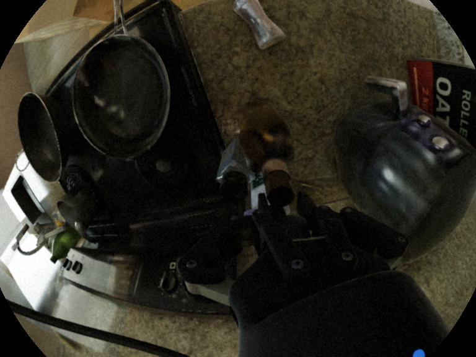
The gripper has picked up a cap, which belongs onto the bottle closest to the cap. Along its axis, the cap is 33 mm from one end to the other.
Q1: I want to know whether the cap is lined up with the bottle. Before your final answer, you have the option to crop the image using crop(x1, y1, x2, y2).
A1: crop(230, 180, 330, 280)
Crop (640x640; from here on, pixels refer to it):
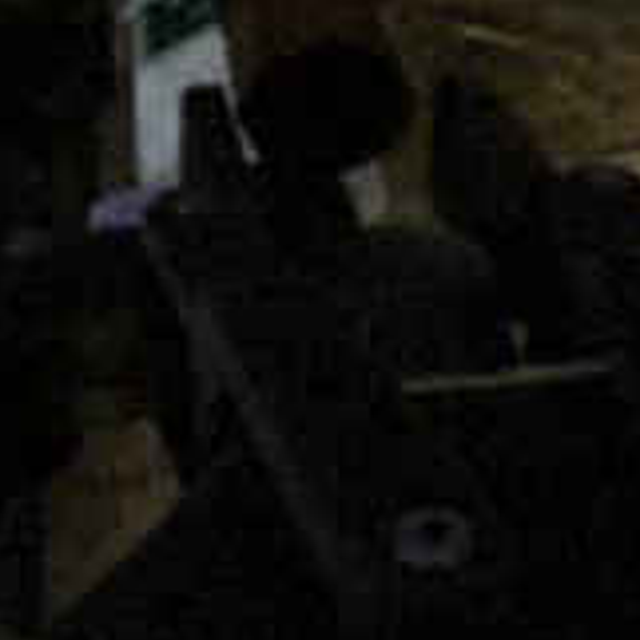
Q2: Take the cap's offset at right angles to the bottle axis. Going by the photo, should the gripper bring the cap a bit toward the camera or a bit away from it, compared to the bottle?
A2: A bit toward the camera, 10.3 mm.
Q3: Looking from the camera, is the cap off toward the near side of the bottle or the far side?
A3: Far side
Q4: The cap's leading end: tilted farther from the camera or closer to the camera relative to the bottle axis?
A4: Closer
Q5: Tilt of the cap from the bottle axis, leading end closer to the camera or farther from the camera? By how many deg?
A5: 4° closer
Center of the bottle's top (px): [328, 112]
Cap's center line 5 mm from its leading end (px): [380, 327]
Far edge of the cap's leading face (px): [387, 360]
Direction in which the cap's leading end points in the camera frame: [0.02, -0.60, 0.80]
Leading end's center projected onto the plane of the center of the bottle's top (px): [344, 164]
